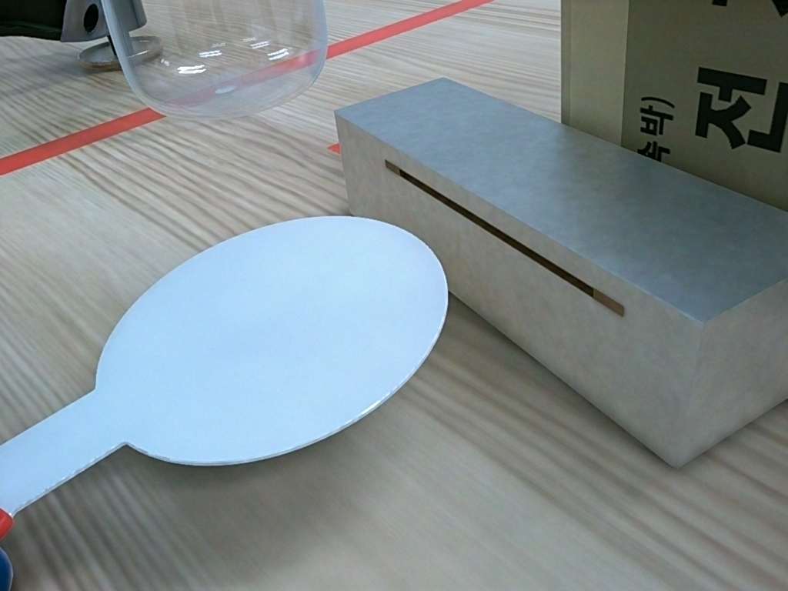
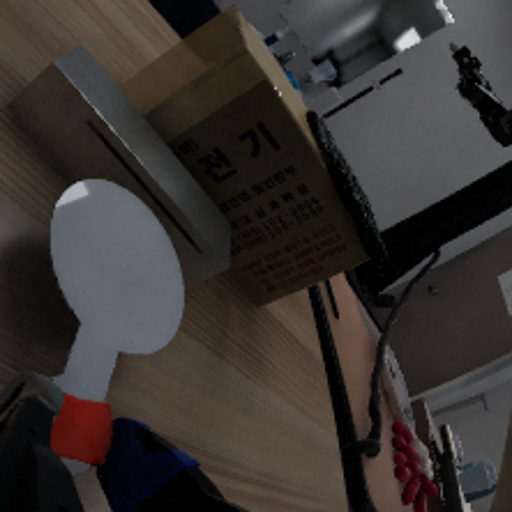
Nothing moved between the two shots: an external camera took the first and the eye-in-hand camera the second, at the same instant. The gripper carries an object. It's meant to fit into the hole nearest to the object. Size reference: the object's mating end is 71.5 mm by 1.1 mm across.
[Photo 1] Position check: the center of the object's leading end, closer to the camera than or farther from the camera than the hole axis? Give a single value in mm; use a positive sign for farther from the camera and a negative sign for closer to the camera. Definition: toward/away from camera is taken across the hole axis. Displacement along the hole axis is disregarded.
0
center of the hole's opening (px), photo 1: (480, 222)
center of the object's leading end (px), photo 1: (409, 234)
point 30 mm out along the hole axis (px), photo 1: (366, 268)
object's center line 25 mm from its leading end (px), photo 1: (315, 291)
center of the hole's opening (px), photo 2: (148, 190)
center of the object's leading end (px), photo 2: (144, 204)
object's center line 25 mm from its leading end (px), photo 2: (131, 243)
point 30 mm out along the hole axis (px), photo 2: (135, 225)
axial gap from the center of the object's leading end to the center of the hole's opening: 18 mm
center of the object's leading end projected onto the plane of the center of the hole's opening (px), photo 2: (151, 185)
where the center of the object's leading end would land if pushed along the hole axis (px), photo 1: (475, 208)
